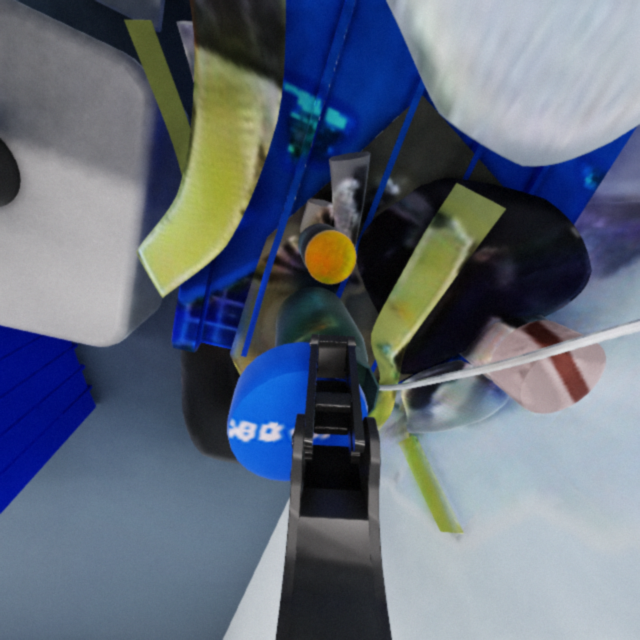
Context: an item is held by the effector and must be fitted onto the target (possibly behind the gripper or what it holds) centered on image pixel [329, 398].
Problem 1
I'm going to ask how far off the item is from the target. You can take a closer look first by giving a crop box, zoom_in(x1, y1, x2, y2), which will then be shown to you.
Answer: zoom_in(170, 190, 450, 470)
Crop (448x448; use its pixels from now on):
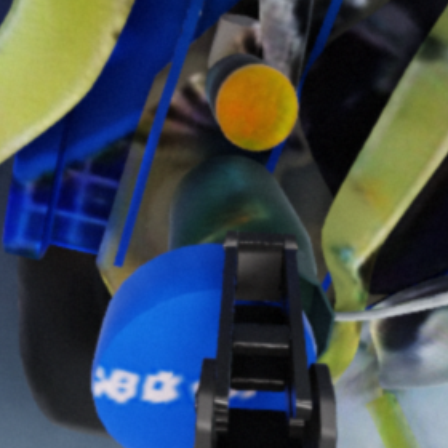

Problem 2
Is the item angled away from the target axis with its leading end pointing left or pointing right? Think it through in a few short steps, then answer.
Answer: Leading end at (204, 331)
10 mm back along its center line: (207, 349)
If it were straight, that would be at (205, 350)
The difference has a component of 1.5 px right
At about 2.85 px/mm, that's 1.5 / 2.85 = 0.5 mm
Its back end leans asin(0.5 / 10) = 3° that way, so its leading end points left
Answer: Left

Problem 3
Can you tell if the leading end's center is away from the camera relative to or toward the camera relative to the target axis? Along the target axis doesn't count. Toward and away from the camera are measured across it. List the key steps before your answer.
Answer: Leading end at (204, 331), target at (255, 333)
Gap along the axis ≈ 8.7 mm
Pushed straight on, it lands at (202, 317)
Its miss has a component of 26.4 px toward the camera
Scale that way ≈ 2.0 px/mm
Offset = 26.4 / 2.0 = 13.2 mm
Answer: Toward

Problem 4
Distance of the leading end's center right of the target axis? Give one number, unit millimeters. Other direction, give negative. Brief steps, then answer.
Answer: Leading end at (204, 331), target at (255, 333)
Gap along the axis ≈ 8.7 mm
Pushed straight on, it lands at (202, 317)
Its miss has a component of 49.2 px left
Scale that way ≈ 2.5 px/mm
Offset = 49.2 / 2.5 = 19.7 mm
Answer: -19.7

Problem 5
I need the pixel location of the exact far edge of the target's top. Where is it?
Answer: (264, 393)

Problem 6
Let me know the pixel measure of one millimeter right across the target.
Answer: 2.4

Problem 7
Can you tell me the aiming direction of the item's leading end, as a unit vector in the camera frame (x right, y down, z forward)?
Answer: [-0.18, -0.37, 0.91]

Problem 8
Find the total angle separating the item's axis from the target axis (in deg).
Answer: 3 deg
